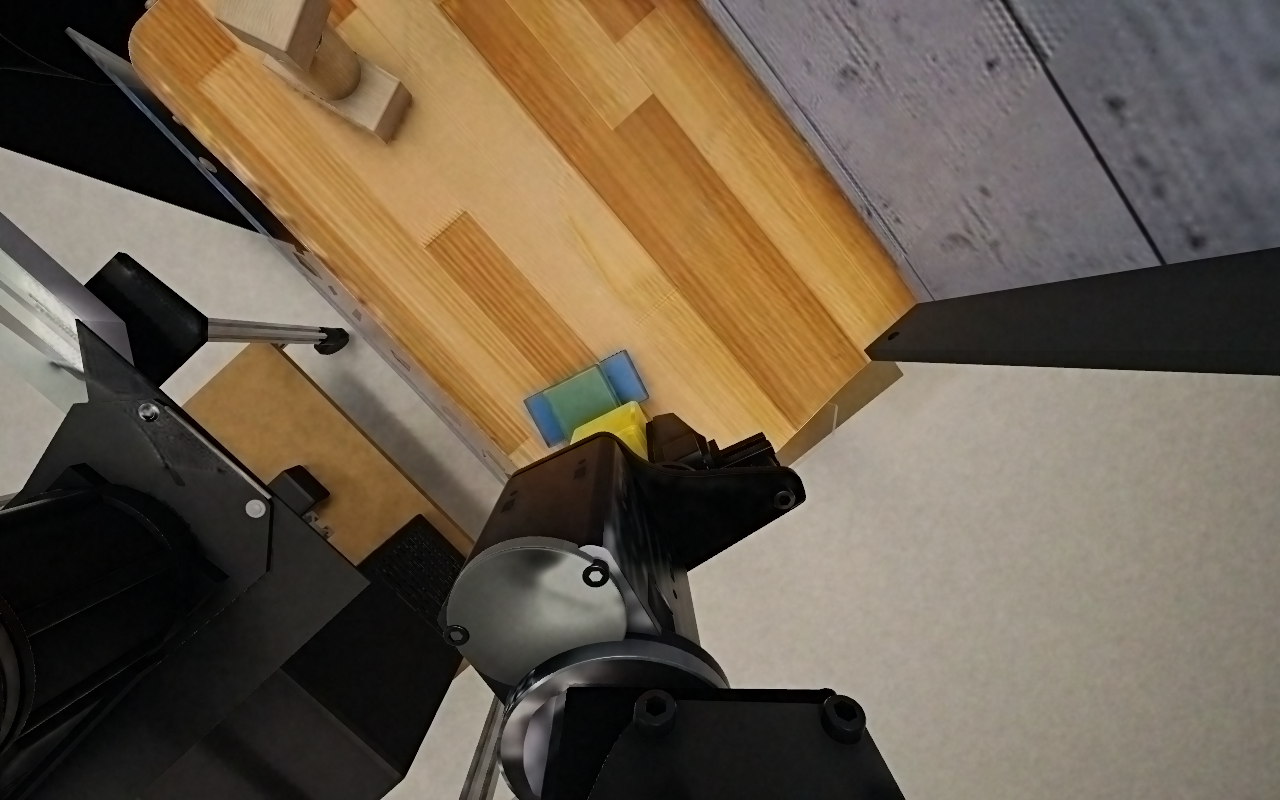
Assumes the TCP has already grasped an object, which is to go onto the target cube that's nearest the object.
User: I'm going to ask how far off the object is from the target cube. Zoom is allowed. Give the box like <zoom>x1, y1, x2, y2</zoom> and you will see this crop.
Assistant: <zoom>520, 290, 760, 530</zoom>
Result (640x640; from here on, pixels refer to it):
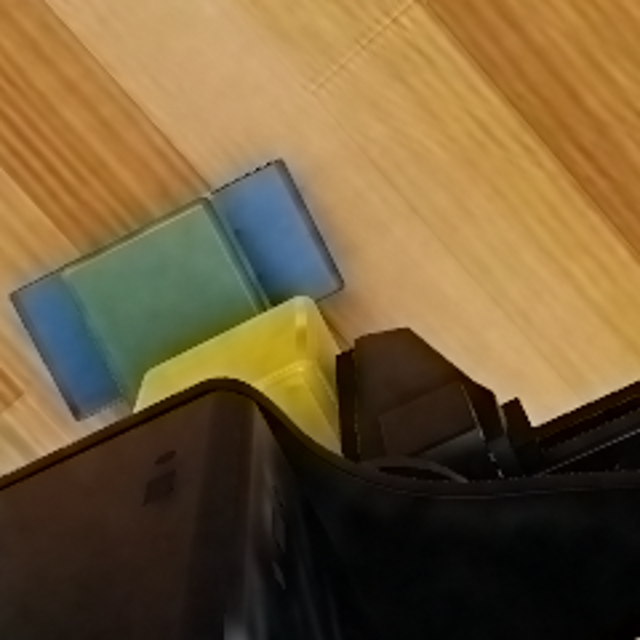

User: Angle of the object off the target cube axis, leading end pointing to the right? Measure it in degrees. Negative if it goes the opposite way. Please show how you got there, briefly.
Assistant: Leading end at [268, 410]
10 mm back along its center line: [267, 437]
If it were straight, that would be at [269, 424]
The difference has a component of 2.3 px to the left
At about 6.67 px/mm, that's 2.3 / 6.67 = 0.3 mm
Its tail end leans asin(0.3 / 10) = 2° that way, so its leading end points to the right
Final answer: 2

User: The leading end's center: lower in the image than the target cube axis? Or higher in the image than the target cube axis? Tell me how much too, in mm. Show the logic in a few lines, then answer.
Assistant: Leading end at [268, 410], target cube at [171, 311]
Gap along the axis ≈ 19.2 mm
Pushed straight on, it lands at [266, 388]
Its miss has a component of 78.0 px toward the bottom of the picture
Scale that way ≈ 5.72 px/mm
Offset = 78.0 / 5.72 = 13.6 mm
Final answer: Lower, 13.6 mm

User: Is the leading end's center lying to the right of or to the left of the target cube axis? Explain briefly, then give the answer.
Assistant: Leading end at [268, 410], target cube at [171, 311]
Gap along the axis ≈ 19.2 mm
Pushed straight on, it lands at [266, 388]
Its miss has a component of 94.1 px to the right
Scale that way ≈ 5.8 px/mm
Offset = 94.1 / 5.8 = 16.2 mm
Final answer: Right

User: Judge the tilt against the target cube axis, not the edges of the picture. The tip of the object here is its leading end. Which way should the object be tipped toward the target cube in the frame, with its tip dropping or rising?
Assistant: dropping

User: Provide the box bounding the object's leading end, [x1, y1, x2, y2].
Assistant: [138, 288, 395, 525]

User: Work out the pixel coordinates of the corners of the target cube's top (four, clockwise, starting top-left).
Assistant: [54, 271], [206, 193], [287, 350], [138, 426]

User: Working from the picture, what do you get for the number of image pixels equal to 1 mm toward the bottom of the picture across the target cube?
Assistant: 5.8

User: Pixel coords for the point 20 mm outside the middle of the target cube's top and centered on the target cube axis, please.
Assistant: [164, 326]

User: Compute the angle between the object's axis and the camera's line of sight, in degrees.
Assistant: 24°
